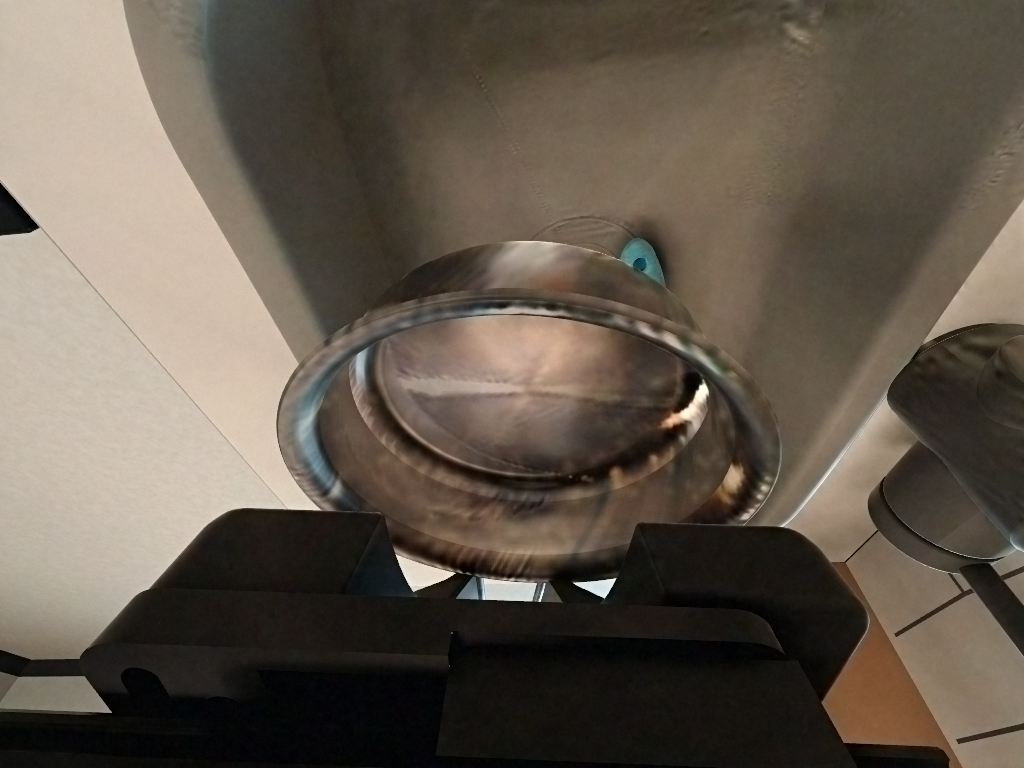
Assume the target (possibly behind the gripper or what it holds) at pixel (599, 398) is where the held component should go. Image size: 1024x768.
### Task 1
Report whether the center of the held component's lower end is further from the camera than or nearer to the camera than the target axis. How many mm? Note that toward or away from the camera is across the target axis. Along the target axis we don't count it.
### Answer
nearer, 23.1 mm
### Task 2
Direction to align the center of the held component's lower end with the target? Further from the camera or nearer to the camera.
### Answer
further
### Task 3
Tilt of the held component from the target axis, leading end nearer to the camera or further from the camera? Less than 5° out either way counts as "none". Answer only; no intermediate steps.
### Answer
none
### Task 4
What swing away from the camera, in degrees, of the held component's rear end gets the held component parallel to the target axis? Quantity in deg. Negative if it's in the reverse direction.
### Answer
-1
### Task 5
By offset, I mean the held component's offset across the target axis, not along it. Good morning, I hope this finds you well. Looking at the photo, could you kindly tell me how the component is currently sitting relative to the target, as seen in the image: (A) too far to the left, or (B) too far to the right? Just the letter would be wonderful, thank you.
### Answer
A
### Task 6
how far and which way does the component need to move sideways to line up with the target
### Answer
20.6 mm right
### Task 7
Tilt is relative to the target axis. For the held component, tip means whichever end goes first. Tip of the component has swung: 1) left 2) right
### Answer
2
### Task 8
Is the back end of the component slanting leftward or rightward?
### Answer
It slants leftward.
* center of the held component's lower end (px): (526, 390)
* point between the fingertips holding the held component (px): (508, 572)
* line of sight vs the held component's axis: 46°
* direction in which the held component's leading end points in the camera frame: [0.09, -0.70, 0.71]
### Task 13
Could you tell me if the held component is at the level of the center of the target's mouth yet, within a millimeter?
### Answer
no
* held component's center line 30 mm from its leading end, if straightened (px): (527, 490)
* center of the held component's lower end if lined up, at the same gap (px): (607, 438)
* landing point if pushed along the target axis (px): (525, 351)
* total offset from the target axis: 30.9 mm
